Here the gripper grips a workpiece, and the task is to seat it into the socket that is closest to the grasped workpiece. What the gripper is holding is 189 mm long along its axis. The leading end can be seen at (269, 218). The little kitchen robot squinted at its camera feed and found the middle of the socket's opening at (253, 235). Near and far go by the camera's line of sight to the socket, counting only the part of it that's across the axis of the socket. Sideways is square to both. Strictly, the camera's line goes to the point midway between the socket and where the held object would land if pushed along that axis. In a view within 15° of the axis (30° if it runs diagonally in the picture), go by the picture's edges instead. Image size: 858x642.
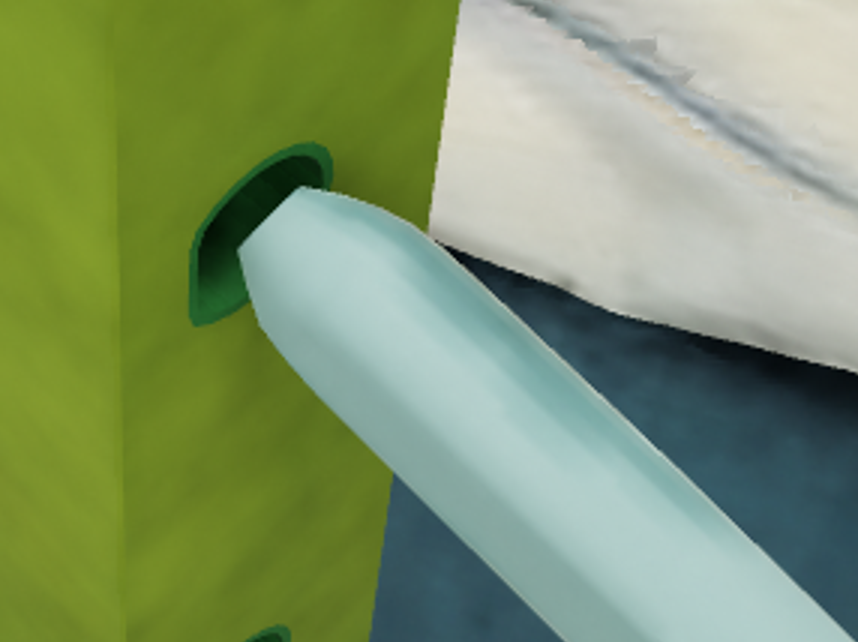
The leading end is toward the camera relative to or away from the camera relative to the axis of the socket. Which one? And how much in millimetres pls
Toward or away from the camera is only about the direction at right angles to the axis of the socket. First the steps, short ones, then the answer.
Leading end at (269, 218), socket at (253, 235)
Gap along the axis ≈ 3.4 mm
Pushed straight in, it lands at (237, 192)
Its miss has a component of 40.4 px toward the camera
Scale that way ≈ 5.52 px/mm
Offset = 40.4 / 5.52 = 7.3 mm
=> toward, 7.3 mm
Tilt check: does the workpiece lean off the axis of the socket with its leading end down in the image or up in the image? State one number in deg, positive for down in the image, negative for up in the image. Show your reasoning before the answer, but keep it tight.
Leading end at (269, 218)
30 mm back along its center line: (568, 510)
If it were straight, that would be at (585, 475)
The difference has a component of 38.0 px down in the image
At about 14.33 px/mm, that's 38.0 / 14.33 = 2.7 mm
Its back end leans asin(2.7 / 30) = 5° that way, so its leading end points up in the image
=> -5
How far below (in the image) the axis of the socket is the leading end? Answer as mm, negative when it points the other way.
-1.8
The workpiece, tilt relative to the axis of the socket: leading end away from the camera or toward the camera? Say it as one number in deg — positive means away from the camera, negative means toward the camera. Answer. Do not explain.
-22
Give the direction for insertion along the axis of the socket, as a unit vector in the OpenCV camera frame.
[-0.65, -0.56, 0.51]
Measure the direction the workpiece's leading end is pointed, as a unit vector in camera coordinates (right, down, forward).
[-0.70, -0.70, 0.14]
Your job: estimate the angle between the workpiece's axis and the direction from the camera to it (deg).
88°
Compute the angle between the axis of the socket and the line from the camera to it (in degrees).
66°
